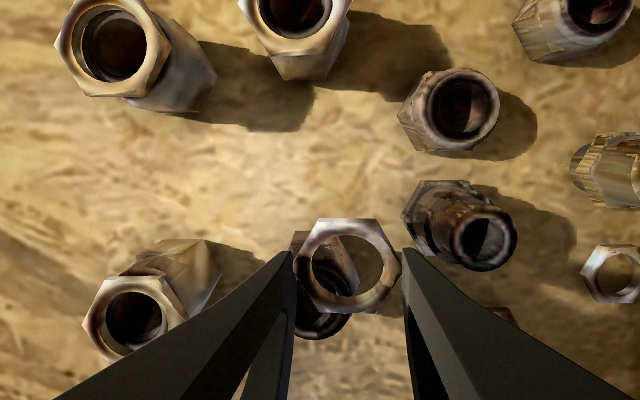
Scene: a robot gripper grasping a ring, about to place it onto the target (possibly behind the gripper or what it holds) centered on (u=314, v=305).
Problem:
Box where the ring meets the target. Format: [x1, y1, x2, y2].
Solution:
[190, 110, 460, 380]
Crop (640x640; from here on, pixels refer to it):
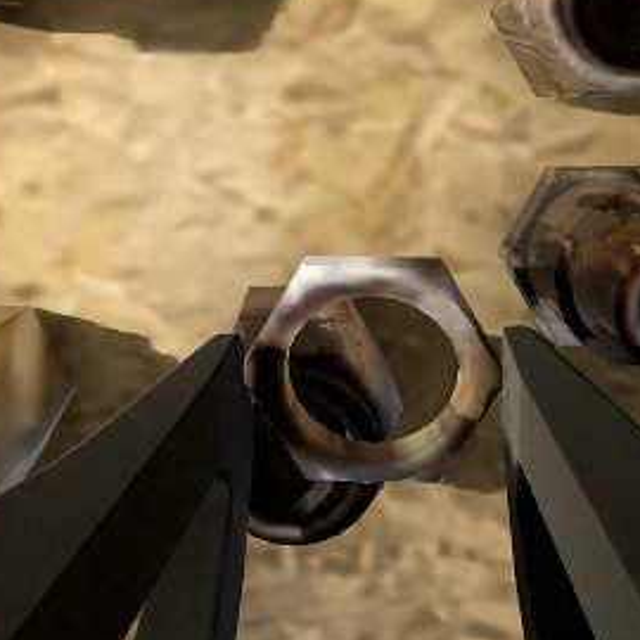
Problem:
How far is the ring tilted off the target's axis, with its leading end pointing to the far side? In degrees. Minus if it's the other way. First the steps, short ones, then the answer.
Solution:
If it were straight, the ring would be seen about 16° from end-on
It's seen about 24° from end-on
Its rear end leans 24 - 16 = 8° to the far side, so its leading end points to the near side
Answer: -8
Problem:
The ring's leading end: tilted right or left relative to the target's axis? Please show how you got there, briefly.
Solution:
Leading end at (372, 364)
10 mm back along its center line: (370, 404)
If it were straight, that would be at (379, 391)
The difference has a component of 10.0 px left
At about 9.84 px/mm, that's 10.0 / 9.84 = 1.0 mm
Its rear end leans asin(1.0 / 10) = 6° that way, so its leading end points right
Answer: right
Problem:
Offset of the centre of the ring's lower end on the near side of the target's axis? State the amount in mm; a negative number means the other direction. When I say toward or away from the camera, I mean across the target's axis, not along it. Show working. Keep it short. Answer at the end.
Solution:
Leading end at (372, 364), target at (294, 462)
Gap along the axis ≈ 6.4 mm
Pushed straight on, it lands at (368, 350)
Its miss has a component of 105.2 px to the near side
Scale that way ≈ 8.15 px/mm
Offset = 105.2 / 8.15 = 12.9 mm
Answer: 12.9
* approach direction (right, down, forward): [-0.01, -0.12, 0.99]
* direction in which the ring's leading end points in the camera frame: [0.08, -0.26, 0.96]
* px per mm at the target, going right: 8.4
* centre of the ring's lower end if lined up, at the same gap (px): (294, 483)
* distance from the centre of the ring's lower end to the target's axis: 16.3 mm
